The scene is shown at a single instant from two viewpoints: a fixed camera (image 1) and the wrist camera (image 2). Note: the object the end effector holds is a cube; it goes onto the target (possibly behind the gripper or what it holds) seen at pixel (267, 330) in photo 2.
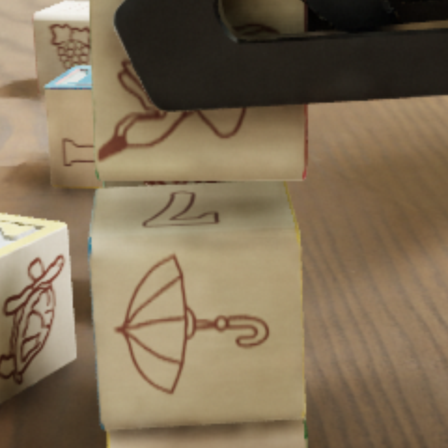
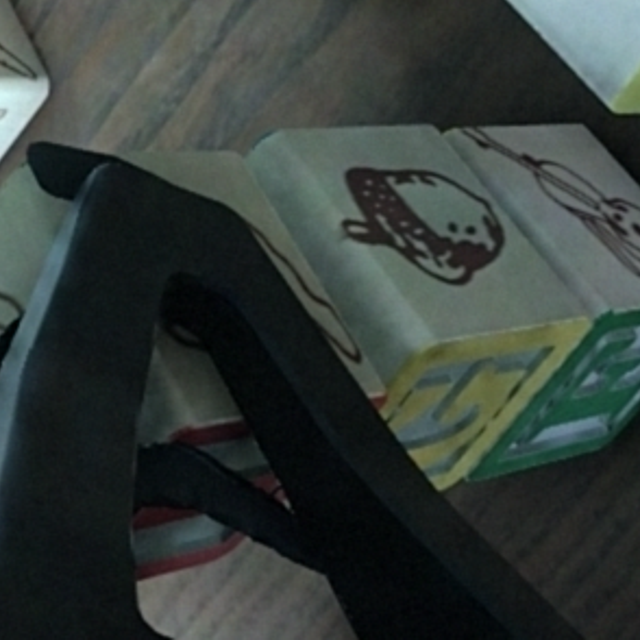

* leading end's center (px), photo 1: [207, 163]
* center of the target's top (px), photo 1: [192, 206]
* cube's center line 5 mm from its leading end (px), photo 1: [206, 130]
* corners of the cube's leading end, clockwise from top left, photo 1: [119, 145], [307, 144], [306, 183], [95, 184]
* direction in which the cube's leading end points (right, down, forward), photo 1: [0.00, 0.97, 0.24]
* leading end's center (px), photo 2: [236, 354]
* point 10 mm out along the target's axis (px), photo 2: [198, 340]
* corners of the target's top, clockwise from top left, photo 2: [259, 130], [421, 351], [276, 533], [137, 312]
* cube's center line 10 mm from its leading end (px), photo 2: [167, 363]
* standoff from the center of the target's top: 6.6 mm
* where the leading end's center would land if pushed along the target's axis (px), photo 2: [281, 347]
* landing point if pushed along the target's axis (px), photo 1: [209, 205]

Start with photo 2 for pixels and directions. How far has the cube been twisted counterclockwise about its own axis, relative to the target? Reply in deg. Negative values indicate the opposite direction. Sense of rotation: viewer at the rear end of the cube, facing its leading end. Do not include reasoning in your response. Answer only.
-5.2

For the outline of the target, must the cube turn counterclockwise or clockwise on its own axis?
counterclockwise

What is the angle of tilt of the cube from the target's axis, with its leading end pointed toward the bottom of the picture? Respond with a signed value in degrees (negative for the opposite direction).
0.8

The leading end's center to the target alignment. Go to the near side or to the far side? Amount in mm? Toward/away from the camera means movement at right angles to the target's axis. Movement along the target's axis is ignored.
far side, 1.7 mm

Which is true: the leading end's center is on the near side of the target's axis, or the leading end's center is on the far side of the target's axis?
near side

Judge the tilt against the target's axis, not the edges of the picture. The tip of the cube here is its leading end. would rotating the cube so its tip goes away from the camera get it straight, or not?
no

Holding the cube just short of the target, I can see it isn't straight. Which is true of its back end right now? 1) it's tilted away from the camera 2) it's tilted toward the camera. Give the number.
2

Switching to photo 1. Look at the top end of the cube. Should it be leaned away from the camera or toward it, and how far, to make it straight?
Toward the camera, 3.6 degrees

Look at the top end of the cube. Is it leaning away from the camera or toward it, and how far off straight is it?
Away from the camera, 3.6 degrees
